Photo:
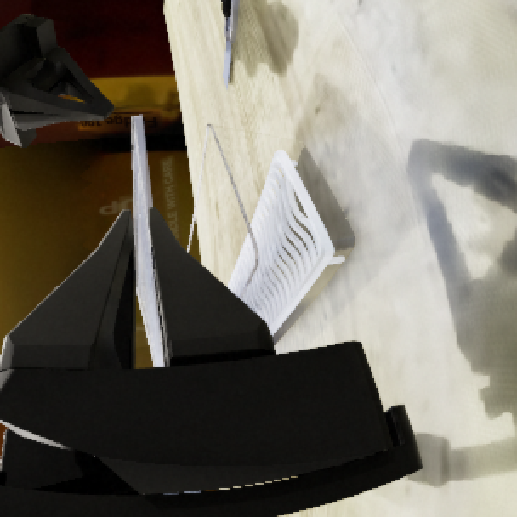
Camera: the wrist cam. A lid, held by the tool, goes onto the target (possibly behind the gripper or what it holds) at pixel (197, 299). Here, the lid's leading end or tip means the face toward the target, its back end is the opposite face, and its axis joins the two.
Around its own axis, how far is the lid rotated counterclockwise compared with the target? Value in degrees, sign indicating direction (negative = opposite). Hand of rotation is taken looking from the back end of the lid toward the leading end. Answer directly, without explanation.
0
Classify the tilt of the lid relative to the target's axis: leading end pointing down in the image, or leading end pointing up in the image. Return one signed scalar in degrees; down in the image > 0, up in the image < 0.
+1
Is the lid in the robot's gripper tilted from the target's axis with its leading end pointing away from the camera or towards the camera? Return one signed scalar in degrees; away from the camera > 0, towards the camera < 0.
-6
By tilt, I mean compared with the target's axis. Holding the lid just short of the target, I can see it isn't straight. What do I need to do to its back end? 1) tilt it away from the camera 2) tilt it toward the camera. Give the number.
2
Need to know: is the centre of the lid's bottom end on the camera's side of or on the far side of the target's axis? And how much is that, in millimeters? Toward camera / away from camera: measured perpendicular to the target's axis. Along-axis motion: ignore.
Hard to tell from this view: probably between 27.0 mm to the camera's side and 3.0 mm to the far side. A closer look or another angle would help.
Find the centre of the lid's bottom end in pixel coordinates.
(161, 309)
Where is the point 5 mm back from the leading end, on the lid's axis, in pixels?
(155, 310)
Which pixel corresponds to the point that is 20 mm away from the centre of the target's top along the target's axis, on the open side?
(173, 302)
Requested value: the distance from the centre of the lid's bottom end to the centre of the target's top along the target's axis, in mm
31.5
